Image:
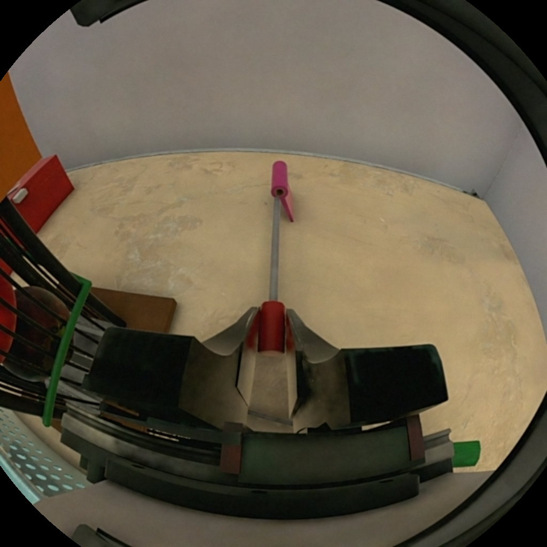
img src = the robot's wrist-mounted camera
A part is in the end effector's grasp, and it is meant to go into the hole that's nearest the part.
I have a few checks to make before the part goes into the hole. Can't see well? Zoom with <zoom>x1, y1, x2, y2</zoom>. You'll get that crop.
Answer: <zoom>220, 160, 320, 260</zoom>
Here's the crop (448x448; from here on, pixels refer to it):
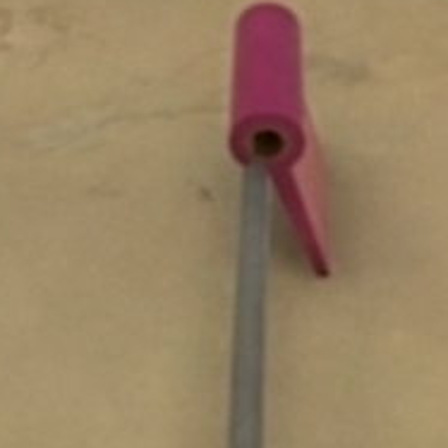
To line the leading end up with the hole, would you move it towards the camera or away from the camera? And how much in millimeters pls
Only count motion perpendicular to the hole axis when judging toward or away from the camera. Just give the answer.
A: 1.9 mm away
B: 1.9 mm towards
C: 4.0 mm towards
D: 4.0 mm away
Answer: C
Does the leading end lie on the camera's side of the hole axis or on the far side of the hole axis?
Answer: far side
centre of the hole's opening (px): [267, 143]
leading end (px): [256, 161]
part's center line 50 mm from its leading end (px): [249, 321]
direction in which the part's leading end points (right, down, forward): [0.03, -0.83, 0.55]
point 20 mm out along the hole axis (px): [266, 199]
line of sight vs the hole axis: 36 degrees
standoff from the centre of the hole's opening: 1.4 mm
